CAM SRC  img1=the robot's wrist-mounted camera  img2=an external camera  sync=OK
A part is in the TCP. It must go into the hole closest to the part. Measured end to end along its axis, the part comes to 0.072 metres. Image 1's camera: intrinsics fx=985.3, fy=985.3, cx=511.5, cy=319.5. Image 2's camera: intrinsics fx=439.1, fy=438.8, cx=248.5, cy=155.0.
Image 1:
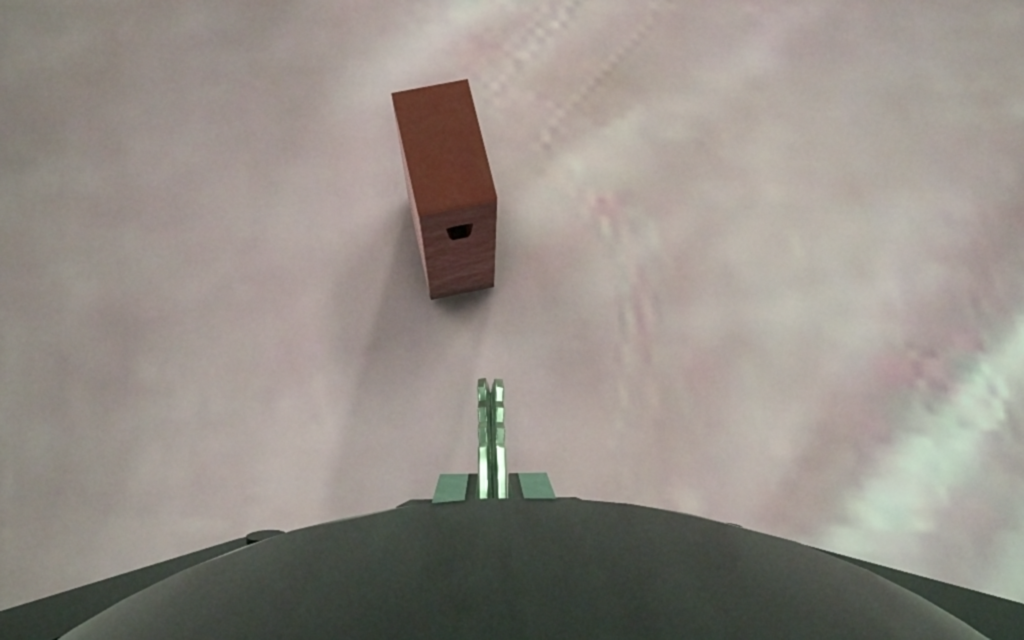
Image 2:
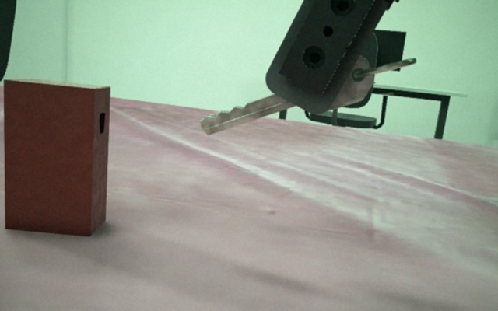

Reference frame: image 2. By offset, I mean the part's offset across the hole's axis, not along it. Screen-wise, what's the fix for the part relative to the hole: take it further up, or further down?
Take it further down on the screen.

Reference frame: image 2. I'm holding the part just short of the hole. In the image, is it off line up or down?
up

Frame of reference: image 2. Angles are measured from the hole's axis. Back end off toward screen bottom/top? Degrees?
Toward screen top, 23.0°

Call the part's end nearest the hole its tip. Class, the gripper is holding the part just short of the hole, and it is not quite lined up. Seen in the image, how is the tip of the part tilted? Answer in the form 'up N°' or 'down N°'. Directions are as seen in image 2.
down 23.0°

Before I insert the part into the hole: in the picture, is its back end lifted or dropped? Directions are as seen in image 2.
Lifted

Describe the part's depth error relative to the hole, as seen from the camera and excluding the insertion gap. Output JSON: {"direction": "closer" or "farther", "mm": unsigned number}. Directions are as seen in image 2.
{"direction": "closer", "mm": 1.5}

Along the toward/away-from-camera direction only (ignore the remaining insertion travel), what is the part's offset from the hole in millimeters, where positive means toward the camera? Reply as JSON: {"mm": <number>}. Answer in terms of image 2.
{"mm": 1.5}

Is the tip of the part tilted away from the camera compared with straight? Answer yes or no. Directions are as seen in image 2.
yes

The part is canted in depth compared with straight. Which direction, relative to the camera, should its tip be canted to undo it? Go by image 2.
Toward the camera

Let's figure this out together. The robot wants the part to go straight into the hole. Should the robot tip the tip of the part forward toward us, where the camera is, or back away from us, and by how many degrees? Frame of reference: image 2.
Forward toward us, 15.7 degrees.
